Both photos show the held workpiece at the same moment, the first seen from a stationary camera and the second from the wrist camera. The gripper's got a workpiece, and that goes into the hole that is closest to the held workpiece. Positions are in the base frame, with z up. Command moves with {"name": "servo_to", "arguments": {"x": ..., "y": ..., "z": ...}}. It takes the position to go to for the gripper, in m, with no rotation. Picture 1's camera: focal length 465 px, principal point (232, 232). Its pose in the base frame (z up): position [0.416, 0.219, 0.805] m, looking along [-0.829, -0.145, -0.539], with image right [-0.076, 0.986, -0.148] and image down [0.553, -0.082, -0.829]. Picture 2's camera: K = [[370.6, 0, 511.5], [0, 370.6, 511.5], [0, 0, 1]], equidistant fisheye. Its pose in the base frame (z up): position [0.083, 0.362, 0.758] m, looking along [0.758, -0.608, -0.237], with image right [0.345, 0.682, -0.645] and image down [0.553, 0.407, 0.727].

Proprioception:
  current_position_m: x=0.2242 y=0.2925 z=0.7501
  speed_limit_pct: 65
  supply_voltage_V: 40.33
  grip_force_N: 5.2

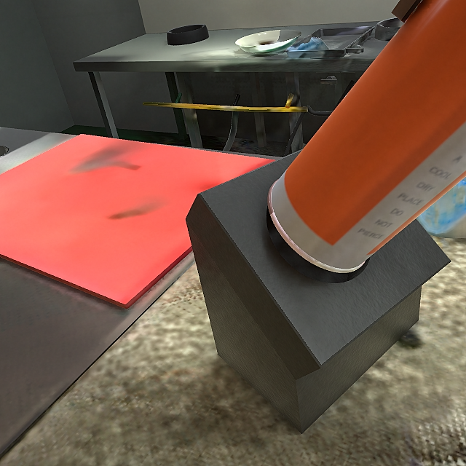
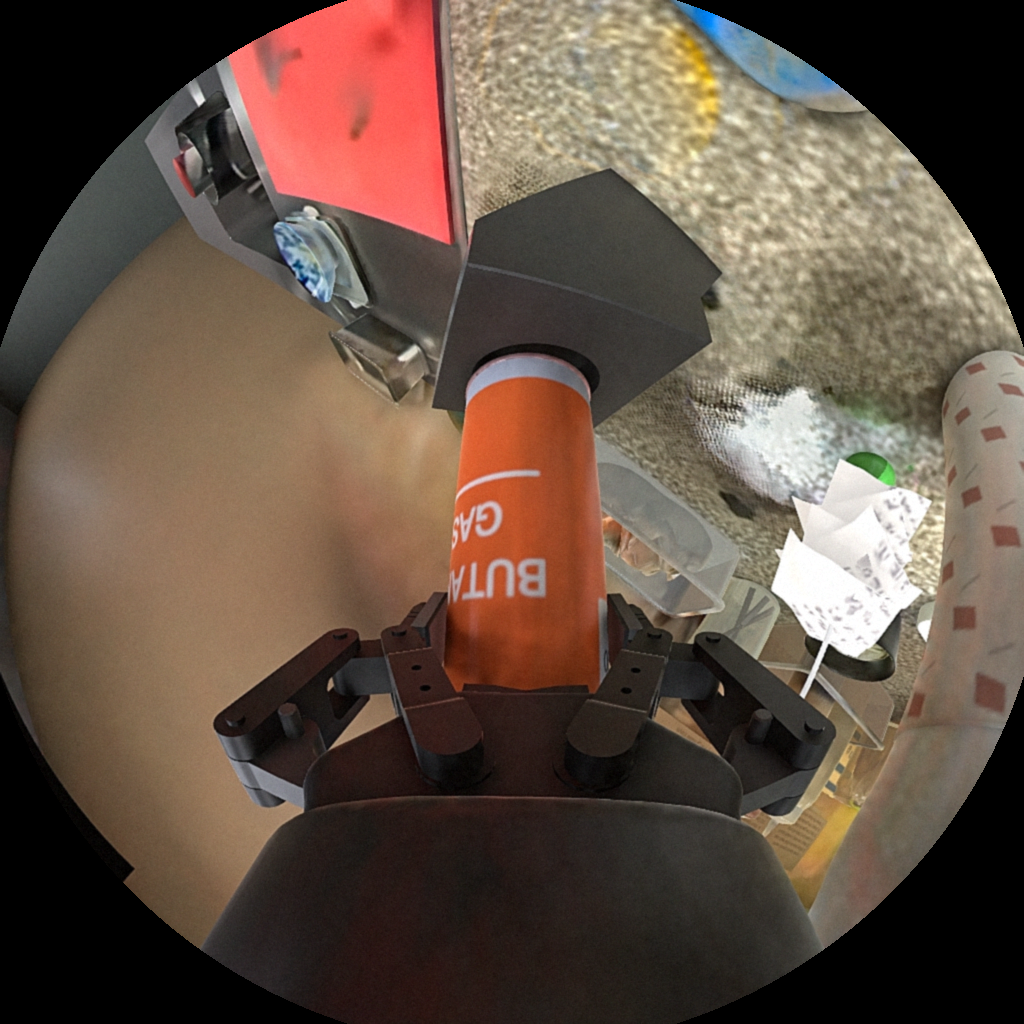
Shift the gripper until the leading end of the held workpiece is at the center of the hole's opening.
{"name": "servo_to", "arguments": {"x": 0.2182, "y": 0.2942, "z": 0.7424}}
